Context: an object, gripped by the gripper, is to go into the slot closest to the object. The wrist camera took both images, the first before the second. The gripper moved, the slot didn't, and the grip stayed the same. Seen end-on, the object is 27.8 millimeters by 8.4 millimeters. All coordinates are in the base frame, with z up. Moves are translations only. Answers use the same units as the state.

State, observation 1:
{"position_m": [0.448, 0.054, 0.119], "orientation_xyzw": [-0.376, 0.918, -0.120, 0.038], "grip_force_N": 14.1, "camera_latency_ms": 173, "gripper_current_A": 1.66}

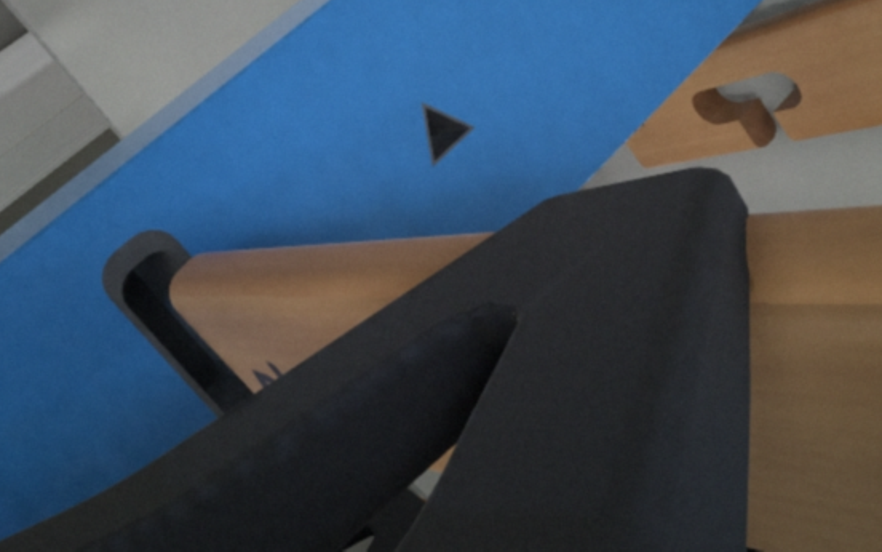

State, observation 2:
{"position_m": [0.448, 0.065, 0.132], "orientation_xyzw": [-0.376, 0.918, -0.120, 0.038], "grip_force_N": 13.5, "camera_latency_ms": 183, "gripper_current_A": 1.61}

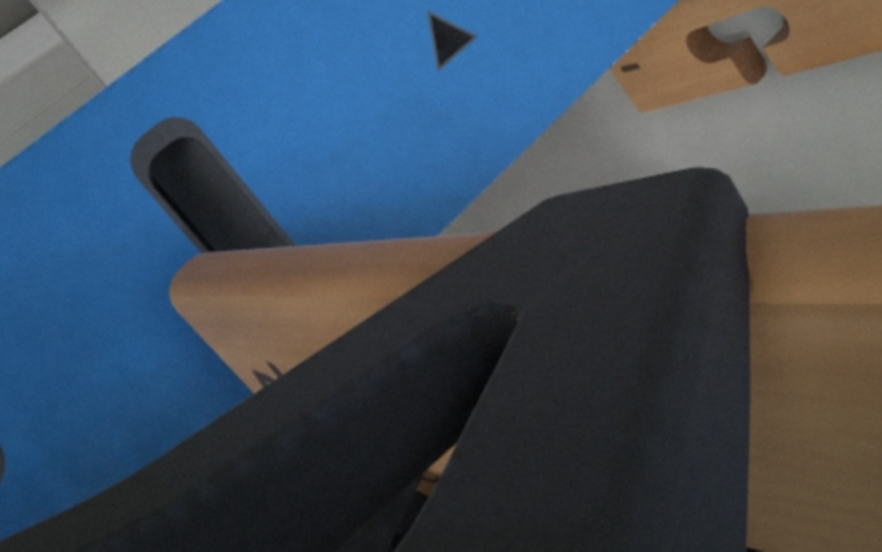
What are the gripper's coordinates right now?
[0.448, 0.065, 0.132]
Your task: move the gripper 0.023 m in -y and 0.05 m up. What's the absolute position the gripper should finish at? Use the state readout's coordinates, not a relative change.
[0.448, 0.042, 0.182]
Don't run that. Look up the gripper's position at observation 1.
[0.448, 0.054, 0.119]
